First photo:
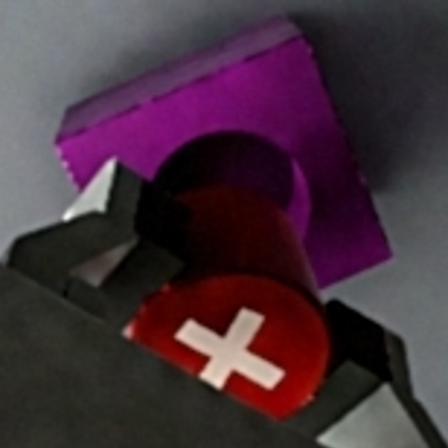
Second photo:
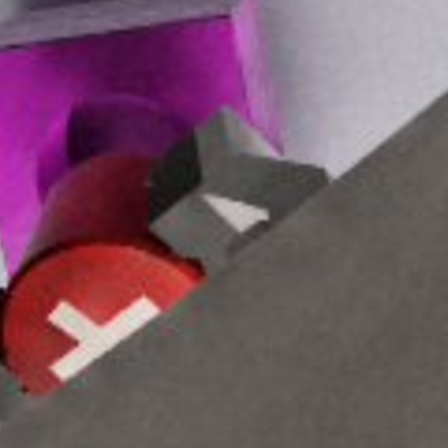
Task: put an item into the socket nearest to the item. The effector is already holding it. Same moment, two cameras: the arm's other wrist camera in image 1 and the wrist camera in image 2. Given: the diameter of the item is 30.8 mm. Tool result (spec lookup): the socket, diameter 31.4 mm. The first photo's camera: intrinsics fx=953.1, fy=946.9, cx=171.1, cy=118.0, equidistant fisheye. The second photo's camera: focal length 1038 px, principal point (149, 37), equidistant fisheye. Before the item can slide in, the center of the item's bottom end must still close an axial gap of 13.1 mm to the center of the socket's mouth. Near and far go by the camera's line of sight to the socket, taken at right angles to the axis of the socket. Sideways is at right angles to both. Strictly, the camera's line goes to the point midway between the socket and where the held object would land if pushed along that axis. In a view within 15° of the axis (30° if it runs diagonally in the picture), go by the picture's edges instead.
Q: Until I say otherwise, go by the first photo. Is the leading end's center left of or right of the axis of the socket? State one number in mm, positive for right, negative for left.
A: -4
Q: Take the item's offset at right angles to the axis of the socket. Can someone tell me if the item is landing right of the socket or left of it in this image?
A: It's landing left of it.
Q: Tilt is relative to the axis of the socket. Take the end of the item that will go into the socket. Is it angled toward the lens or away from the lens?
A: Toward the lens
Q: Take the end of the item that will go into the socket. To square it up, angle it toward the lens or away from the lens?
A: Away from the lens
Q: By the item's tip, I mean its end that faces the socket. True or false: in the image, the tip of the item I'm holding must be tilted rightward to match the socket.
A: False
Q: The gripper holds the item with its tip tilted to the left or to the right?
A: The tip is tilted to the right.
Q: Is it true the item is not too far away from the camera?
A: No
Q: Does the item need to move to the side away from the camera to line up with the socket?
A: No
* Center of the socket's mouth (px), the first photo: (228, 210)
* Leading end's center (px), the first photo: (217, 262)
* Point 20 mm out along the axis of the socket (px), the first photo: (239, 247)
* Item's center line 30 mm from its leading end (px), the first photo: (232, 355)
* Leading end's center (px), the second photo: (133, 238)
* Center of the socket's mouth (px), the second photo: (123, 182)
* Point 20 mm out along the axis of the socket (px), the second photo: (93, 229)
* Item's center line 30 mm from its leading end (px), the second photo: (111, 337)
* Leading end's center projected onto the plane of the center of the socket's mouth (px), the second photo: (150, 207)
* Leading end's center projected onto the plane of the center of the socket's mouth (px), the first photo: (211, 238)
